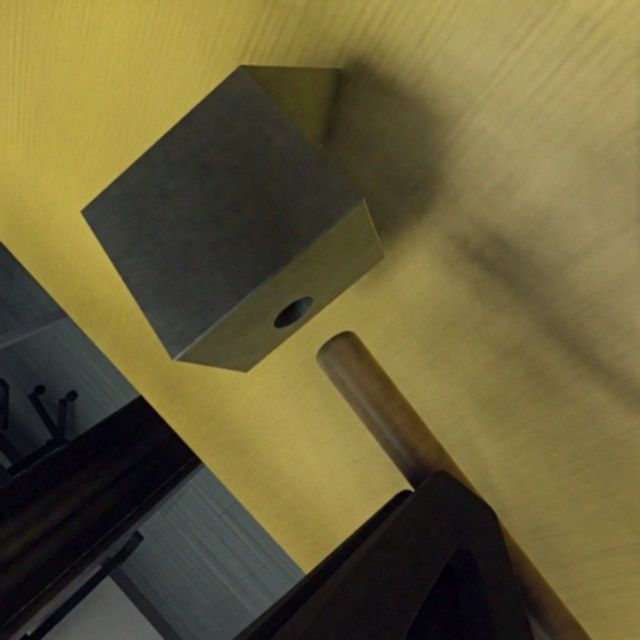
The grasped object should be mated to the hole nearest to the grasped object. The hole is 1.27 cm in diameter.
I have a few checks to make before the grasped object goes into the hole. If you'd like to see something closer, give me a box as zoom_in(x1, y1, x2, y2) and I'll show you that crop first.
zoom_in(150, 170, 490, 510)
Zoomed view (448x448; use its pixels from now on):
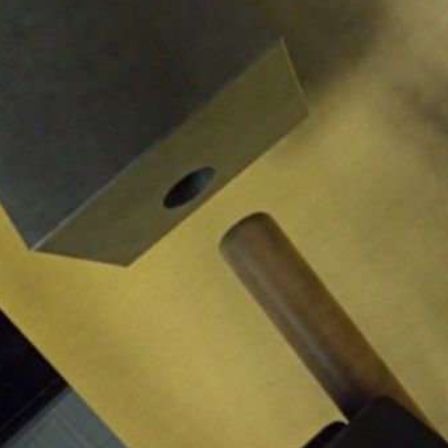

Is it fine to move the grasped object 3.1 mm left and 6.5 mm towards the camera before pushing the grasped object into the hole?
Not yet. That move goes the wrong way. Move the grasped object 3.1 mm left and 6.5 mm away from the camera. Then guide it straight in.
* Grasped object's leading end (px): (239, 227)
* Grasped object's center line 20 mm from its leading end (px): (307, 314)
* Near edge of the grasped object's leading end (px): (234, 220)
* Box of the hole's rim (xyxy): [163, 166, 214, 208]
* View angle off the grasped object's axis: 75°
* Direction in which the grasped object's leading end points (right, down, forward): [-0.59, -0.75, 0.31]
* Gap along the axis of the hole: 14.8 mm
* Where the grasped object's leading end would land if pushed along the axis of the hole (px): (194, 169)
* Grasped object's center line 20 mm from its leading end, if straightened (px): (307, 314)
